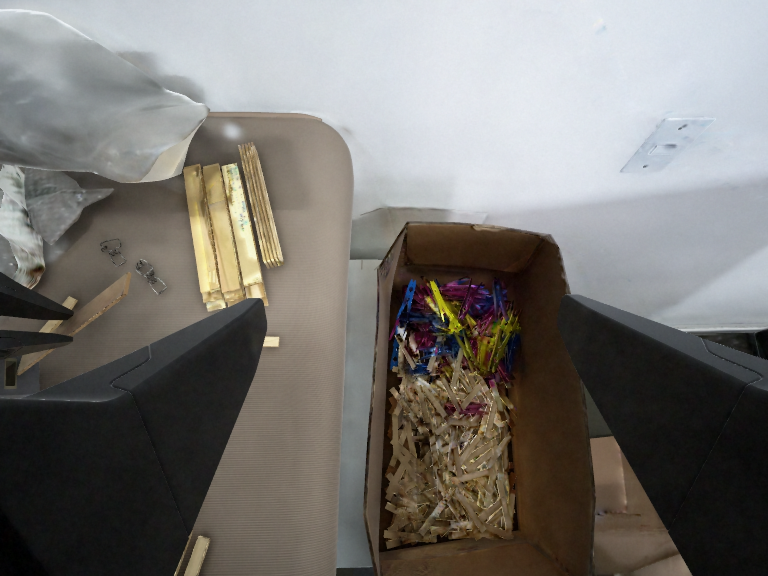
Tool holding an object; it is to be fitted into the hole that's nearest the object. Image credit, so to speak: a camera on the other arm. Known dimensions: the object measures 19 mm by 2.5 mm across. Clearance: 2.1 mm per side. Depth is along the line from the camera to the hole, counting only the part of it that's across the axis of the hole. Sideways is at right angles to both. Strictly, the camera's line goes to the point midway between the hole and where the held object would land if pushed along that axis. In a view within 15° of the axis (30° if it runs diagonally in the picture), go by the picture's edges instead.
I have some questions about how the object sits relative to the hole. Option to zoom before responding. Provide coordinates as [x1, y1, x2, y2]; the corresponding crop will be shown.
[0, 320, 100, 420]
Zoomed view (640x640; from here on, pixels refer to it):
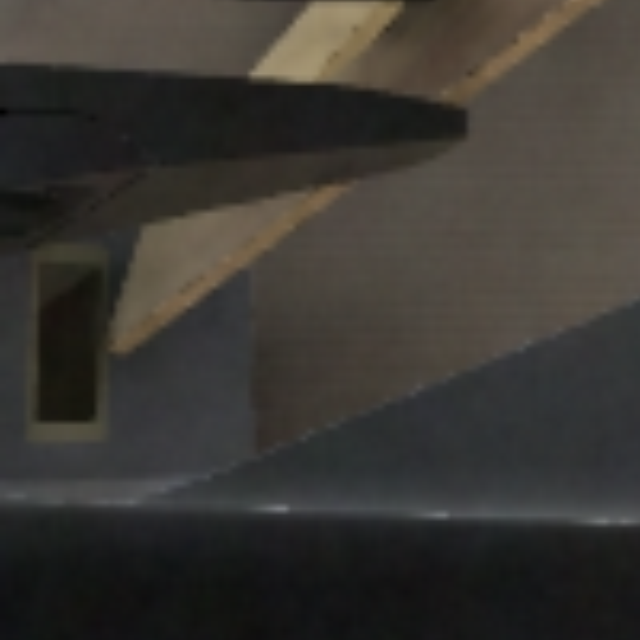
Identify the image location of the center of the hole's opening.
x=68, y=341
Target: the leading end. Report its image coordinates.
x=135, y=287
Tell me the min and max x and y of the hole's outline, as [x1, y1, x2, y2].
[34, 262, 100, 422]
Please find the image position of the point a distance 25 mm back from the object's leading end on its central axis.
x=218, y=224
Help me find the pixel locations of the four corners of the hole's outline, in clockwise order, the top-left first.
x=38, y=262, x=100, y=263, x=98, y=421, x=34, y=422
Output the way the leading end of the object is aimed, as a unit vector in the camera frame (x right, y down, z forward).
[-0.82, 0.42, 0.39]
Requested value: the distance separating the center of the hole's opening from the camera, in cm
47.0 cm
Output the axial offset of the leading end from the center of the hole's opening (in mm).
9.5 mm
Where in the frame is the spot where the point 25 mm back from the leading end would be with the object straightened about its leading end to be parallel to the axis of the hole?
x=241, y=212
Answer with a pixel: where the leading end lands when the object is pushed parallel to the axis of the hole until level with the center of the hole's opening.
x=96, y=315
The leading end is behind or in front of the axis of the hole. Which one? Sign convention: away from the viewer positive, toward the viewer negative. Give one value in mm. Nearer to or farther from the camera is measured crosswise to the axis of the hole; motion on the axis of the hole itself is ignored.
4.8
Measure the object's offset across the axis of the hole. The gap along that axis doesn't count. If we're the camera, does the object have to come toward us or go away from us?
toward us
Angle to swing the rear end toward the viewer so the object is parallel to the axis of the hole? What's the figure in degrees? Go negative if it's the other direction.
-7
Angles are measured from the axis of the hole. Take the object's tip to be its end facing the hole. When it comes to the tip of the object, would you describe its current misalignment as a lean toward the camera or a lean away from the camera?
Away
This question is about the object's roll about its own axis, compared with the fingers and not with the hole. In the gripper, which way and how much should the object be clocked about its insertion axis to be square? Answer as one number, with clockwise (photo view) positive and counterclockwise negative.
-9°
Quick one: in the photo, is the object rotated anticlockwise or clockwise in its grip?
It's rotated clockwise in its grip.
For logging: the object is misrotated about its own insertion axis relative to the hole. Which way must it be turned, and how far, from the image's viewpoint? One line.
counterclockwise 12 degrees
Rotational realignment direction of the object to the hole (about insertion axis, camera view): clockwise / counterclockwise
counterclockwise
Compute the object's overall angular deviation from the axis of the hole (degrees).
7°
